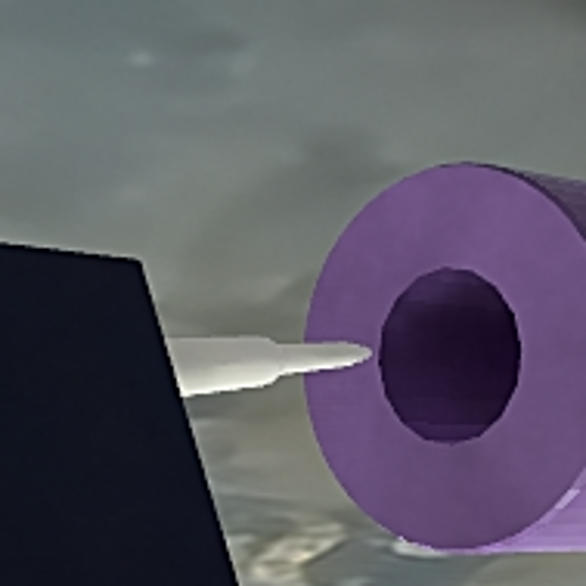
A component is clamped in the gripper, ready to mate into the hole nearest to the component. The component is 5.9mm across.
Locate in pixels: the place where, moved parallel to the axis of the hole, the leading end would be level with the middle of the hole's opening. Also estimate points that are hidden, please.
[390, 354]

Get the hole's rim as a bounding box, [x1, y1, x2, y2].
[379, 268, 520, 443]

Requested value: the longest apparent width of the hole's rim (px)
176

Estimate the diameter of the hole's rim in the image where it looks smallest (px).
141

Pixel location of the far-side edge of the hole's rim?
[378, 350]

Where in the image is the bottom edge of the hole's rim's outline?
[442, 444]

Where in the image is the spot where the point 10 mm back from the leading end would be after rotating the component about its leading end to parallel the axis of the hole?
[269, 345]

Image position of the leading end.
[368, 352]

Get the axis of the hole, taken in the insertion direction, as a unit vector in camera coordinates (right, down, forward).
[0.74, 0.09, 0.66]

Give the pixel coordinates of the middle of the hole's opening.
[447, 355]

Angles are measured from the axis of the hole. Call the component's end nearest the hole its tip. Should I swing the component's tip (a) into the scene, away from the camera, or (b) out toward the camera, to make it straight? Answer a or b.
a

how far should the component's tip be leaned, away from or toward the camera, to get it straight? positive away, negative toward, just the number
+3°

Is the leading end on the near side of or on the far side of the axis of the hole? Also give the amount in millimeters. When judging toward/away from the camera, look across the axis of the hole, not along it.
4.9 mm to the far side

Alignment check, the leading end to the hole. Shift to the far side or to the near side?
near side

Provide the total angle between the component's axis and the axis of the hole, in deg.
7
